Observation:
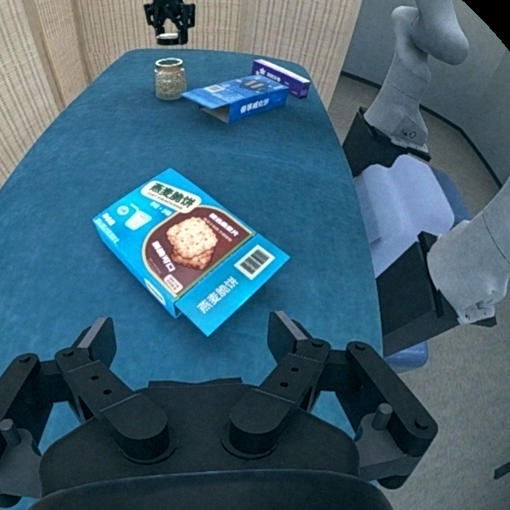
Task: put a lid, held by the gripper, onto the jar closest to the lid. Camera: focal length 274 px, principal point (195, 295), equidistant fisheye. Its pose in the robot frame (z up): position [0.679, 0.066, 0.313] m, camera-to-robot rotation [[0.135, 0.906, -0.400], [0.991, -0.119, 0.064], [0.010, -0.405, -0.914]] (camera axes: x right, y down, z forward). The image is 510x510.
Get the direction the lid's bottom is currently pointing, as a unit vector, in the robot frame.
[0.01, -0.01, -1.00]

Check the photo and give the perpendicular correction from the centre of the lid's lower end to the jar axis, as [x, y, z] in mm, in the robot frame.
[2.5, -6.9, 0.0]

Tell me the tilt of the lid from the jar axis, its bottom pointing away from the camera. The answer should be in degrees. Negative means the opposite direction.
-1

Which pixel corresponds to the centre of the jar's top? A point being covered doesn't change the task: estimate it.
(169, 62)

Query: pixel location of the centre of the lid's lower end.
(171, 42)

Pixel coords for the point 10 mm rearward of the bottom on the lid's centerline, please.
(171, 38)

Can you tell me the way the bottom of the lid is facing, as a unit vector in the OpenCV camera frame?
[-0.02, 0.41, 0.91]

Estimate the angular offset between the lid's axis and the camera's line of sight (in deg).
77

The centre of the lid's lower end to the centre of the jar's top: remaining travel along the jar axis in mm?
Hard to tell from this far: about 38 to 112 mm. A closer look would help.

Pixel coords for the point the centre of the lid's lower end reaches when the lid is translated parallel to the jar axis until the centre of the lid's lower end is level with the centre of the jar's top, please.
(171, 61)

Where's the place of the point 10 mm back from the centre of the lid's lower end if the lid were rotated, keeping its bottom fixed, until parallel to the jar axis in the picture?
(170, 38)
